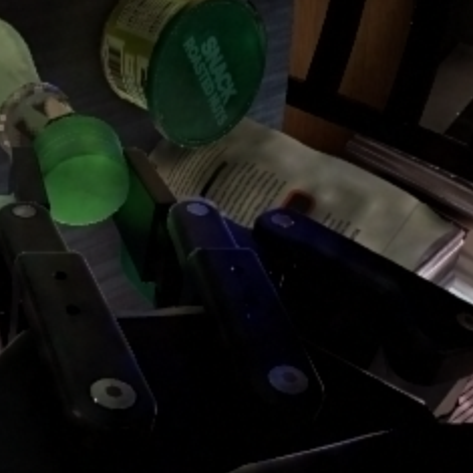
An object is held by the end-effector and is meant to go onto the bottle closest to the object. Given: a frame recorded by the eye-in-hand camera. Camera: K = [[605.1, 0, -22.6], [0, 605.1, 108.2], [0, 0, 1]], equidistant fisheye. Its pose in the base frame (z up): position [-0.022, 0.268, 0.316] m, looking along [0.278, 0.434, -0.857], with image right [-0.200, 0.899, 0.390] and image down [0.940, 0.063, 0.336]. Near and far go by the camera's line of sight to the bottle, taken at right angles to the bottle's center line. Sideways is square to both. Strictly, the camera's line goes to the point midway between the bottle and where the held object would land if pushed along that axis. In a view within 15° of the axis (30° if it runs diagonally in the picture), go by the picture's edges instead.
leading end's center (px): (73, 150)
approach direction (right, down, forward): [-0.39, -0.34, 0.86]
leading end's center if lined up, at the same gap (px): (73, 152)
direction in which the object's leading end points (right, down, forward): [-0.03, -0.53, 0.85]
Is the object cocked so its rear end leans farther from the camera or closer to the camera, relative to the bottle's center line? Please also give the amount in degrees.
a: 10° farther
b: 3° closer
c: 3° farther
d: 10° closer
d
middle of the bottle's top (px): (64, 144)
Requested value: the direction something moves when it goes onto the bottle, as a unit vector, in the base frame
[0.00, 0.00, -1.00]
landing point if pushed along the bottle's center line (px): (64, 143)
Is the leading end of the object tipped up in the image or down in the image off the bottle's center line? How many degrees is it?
up, 22°
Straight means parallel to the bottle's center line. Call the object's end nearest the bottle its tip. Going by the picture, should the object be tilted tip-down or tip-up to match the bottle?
tip-down
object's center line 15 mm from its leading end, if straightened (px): (103, 173)
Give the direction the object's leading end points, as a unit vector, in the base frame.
[-0.25, 0.31, -0.92]
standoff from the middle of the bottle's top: 5.3 mm
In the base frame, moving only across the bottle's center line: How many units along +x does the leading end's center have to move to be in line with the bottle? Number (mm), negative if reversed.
0.4
